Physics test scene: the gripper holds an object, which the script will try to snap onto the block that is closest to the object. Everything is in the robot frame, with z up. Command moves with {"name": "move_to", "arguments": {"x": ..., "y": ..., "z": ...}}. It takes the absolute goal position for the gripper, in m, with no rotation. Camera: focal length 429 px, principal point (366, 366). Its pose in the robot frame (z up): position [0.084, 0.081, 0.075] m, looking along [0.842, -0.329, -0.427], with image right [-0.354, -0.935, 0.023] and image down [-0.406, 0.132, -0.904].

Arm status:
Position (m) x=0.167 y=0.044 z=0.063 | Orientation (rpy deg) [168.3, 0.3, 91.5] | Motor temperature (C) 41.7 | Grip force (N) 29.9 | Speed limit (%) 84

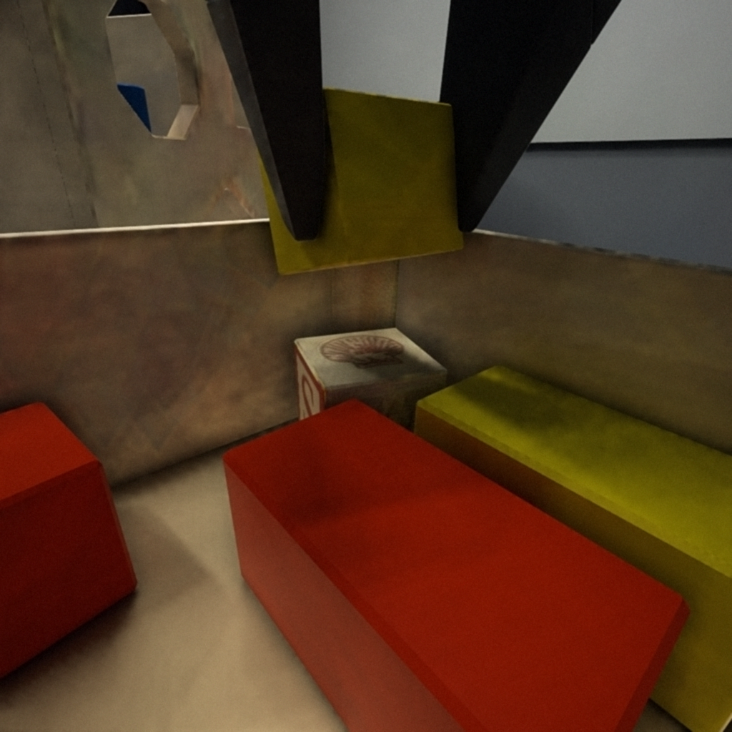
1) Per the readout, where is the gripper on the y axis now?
0.044

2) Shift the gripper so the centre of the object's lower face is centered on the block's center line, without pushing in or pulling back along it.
{"name": "move_to", "arguments": {"x": 0.170, "y": 0.043, "z": 0.063}}

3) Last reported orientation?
[168.3, 0.3, 91.5]
